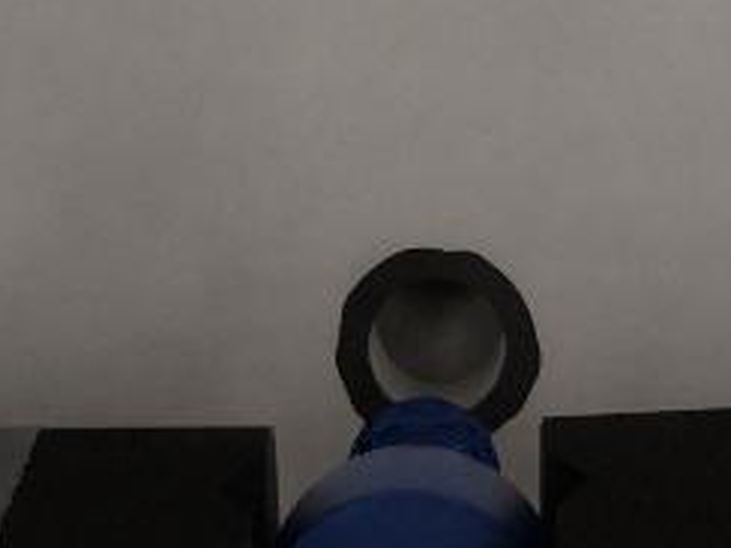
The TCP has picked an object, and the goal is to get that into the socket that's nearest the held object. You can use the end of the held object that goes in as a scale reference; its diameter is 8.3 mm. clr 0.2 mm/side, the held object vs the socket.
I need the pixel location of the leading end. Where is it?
(423, 473)
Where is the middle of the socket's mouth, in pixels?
(436, 348)
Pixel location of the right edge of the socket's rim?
(506, 349)
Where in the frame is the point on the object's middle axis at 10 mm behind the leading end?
(418, 526)
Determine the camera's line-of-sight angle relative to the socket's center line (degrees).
12
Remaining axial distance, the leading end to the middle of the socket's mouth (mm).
Unclear from nearly end-on: about 9 to 23 mm. A look from the side would help.
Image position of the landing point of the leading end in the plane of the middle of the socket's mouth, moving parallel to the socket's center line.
(433, 383)
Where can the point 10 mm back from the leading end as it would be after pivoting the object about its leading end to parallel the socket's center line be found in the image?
(417, 531)
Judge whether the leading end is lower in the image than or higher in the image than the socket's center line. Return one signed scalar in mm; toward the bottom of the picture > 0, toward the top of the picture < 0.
2.2
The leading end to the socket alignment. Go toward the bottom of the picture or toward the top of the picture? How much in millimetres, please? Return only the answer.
2.2 mm up
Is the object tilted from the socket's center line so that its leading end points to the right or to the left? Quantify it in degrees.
0 deg
